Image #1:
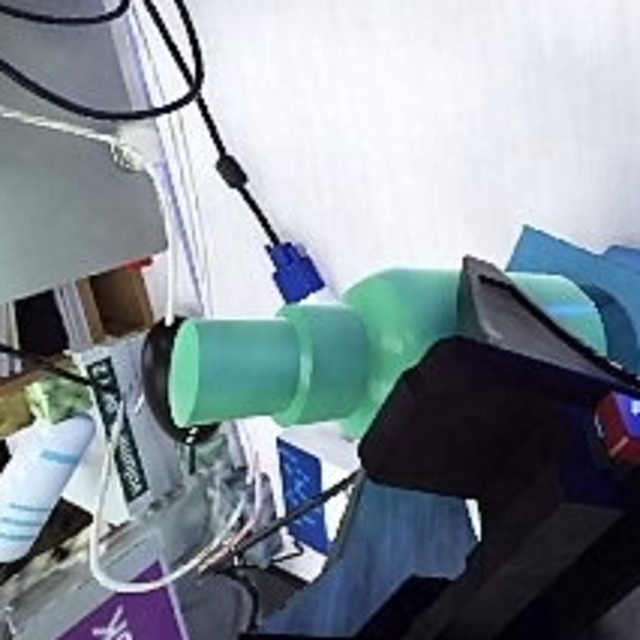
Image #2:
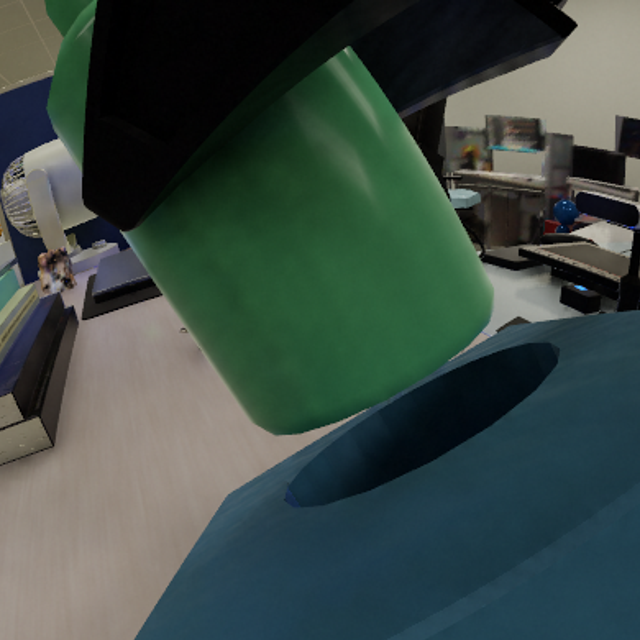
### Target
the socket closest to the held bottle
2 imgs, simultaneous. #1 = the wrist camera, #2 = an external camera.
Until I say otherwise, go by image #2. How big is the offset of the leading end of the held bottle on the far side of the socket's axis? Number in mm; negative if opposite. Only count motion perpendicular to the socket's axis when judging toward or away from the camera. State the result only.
3
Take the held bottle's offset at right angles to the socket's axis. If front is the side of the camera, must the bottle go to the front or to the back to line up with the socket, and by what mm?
To the front, 3 mm.
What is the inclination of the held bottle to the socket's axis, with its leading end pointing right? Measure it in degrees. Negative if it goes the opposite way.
-1
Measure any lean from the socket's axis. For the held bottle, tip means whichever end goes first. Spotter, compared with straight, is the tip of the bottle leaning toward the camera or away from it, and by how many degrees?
Away from the camera, 11°
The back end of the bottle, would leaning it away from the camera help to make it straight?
Yes
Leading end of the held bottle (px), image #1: (552, 344)
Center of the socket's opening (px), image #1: (572, 358)
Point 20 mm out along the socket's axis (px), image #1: (536, 350)
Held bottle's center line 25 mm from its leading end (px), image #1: (497, 348)
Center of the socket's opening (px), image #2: (416, 415)
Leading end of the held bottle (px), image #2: (373, 357)
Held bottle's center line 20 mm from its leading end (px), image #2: (313, 257)
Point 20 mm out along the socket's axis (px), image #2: (356, 313)
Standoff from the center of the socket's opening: 12 mm
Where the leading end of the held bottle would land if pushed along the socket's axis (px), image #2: (408, 416)
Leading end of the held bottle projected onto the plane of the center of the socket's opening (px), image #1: (573, 349)
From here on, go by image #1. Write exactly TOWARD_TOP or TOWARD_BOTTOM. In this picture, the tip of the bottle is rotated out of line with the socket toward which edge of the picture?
TOWARD_TOP
